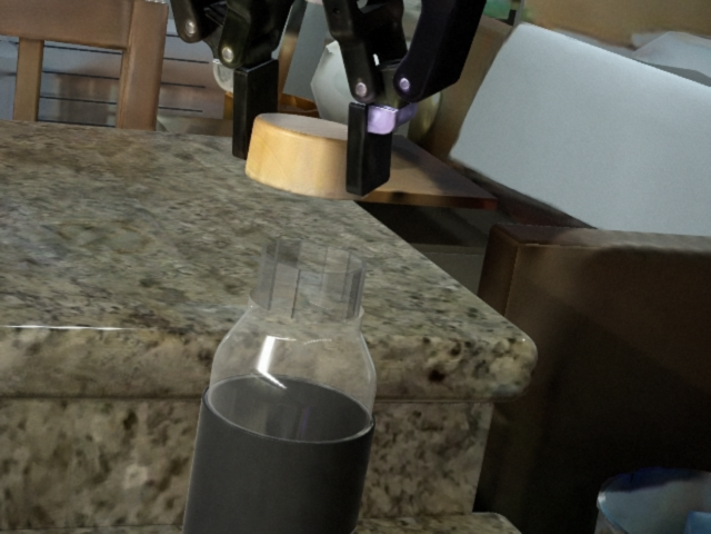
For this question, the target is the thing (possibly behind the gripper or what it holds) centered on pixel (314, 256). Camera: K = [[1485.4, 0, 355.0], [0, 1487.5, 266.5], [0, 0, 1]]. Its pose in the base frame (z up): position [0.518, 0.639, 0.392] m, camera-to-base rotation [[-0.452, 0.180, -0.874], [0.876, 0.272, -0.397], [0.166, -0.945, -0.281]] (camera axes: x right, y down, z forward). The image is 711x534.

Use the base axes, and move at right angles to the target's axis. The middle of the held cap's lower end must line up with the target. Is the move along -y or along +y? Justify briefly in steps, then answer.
Move right ≈ 7.7 mm, along [-0.45, 0.89, 0.00]
Move to the far side ≈ -3.7 mm, along [-0.89, -0.45, 0.00]
y: 7.7 × 0.89 + -3.7 × -0.45 = 8.5 mm
=> +y
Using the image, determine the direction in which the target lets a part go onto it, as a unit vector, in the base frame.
[0.00, 0.00, -1.00]
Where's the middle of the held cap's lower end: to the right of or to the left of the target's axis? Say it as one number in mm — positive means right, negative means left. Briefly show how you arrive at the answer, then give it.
Leading end at (306, 184), target at (314, 256)
Gap along the axis ≈ 27.7 mm
Pushed straight on, it lands at (295, 250)
Its miss has a component of 19.4 px left
Scale that way ≈ 2.51 px/mm
Offset = 19.4 / 2.51 = 7.7 mm
=> -7.7
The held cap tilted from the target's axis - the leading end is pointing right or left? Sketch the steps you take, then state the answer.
Leading end at (306, 184)
20 mm back along its center line: (315, 134)
If it were straight, that would be at (314, 134)
The difference has a component of 1.4 px right
At about 2.56 px/mm, that's 1.4 / 2.56 = 0.5 mm
Its back end leans asin(0.5 / 20) = 1° that way, so its leading end points left
=> left
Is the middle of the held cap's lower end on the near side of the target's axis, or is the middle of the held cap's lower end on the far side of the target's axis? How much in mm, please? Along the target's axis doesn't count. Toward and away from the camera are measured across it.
3.7 mm to the far side
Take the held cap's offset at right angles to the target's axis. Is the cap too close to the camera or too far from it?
Too far
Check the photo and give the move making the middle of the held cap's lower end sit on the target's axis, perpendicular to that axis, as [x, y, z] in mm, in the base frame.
[-0.2, 8.5, 0.0]
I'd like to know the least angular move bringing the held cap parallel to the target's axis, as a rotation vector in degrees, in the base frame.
[0, 3, 0]
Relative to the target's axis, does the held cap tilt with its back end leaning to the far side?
yes
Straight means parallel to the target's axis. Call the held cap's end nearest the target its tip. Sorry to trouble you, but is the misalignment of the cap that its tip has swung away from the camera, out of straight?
No
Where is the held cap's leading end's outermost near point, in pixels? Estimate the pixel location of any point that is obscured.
(304, 196)
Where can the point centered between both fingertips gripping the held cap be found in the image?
(310, 175)
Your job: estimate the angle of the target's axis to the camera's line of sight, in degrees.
74
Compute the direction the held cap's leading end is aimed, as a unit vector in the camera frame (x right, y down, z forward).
[-0.19, 0.95, 0.23]
